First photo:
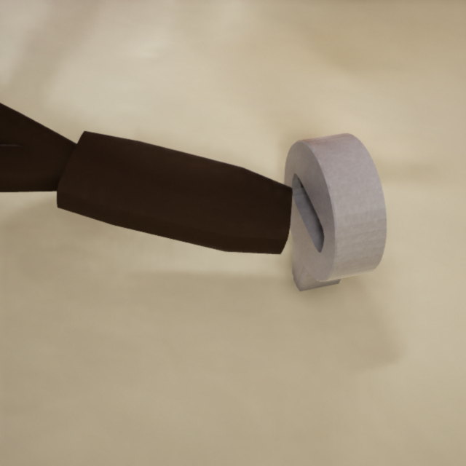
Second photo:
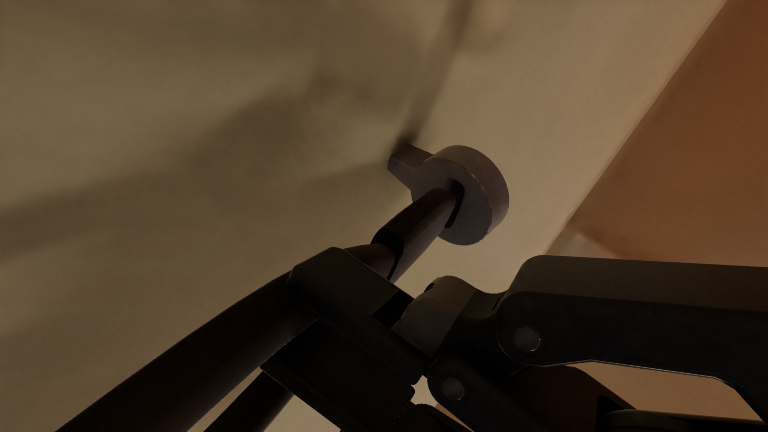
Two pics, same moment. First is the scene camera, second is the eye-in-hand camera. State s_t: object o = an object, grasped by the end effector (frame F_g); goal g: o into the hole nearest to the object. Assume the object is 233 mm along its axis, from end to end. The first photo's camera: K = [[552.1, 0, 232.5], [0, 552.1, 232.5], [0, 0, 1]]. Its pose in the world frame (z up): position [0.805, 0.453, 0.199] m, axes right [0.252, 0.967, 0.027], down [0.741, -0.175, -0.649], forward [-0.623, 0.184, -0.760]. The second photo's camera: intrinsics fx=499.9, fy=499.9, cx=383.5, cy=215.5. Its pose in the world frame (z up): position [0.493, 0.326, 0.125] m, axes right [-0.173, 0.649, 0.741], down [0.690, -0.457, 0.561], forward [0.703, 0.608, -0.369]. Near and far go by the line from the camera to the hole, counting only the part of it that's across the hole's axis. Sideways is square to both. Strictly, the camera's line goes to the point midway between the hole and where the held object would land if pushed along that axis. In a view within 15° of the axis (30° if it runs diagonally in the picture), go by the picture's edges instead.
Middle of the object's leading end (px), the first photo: (287, 220)
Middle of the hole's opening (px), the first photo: (306, 211)
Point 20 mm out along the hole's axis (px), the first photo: (256, 220)
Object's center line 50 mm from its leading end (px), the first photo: (155, 190)
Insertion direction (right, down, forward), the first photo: [0.97, -0.17, 0.18]
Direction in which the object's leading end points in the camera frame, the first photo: [0.97, 0.21, 0.10]
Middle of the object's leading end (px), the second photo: (437, 212)
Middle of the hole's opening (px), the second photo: (448, 203)
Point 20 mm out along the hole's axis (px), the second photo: (426, 220)
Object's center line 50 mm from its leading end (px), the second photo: (404, 243)
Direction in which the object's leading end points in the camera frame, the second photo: [0.40, -0.30, 0.87]
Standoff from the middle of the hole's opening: 8.4 mm
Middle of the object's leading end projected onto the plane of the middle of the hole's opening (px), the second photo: (446, 205)
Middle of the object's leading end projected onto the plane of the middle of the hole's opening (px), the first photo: (308, 216)

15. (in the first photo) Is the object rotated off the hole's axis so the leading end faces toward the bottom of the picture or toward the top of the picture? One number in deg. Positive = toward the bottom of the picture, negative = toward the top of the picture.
22

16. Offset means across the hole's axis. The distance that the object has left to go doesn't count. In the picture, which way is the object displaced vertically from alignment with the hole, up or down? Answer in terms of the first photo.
Down

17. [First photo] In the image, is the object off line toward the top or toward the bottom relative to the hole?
Toward the bottom

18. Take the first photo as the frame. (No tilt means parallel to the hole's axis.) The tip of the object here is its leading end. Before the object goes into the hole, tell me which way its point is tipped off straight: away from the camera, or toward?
Toward

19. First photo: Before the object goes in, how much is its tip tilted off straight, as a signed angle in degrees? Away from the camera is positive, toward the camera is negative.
-4°
